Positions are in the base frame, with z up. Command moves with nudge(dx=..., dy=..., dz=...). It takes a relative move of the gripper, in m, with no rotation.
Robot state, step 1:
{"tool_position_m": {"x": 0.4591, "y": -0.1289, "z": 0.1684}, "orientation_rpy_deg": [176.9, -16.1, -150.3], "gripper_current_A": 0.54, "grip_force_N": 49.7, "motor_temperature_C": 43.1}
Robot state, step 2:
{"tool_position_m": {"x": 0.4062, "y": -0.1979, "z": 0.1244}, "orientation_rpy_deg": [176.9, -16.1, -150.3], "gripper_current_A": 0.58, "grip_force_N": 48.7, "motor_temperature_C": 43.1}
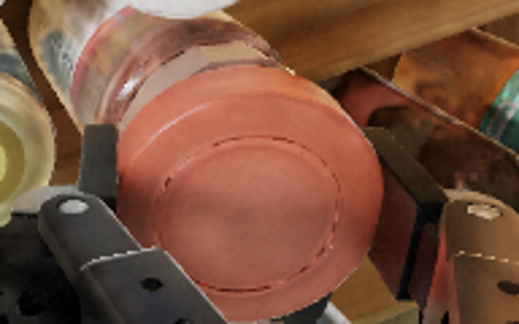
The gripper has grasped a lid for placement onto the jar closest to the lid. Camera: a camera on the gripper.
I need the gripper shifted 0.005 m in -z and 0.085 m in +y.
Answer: nudge(dx=0.0000, dy=0.0850, dz=-0.0050)
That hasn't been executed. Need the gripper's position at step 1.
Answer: {"x": 0.4591, "y": -0.1289, "z": 0.1684}
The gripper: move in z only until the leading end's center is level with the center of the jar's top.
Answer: nudge(dx=0.0000, dy=0.0000, dz=-0.0142)
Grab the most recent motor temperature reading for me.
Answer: 43.1 C
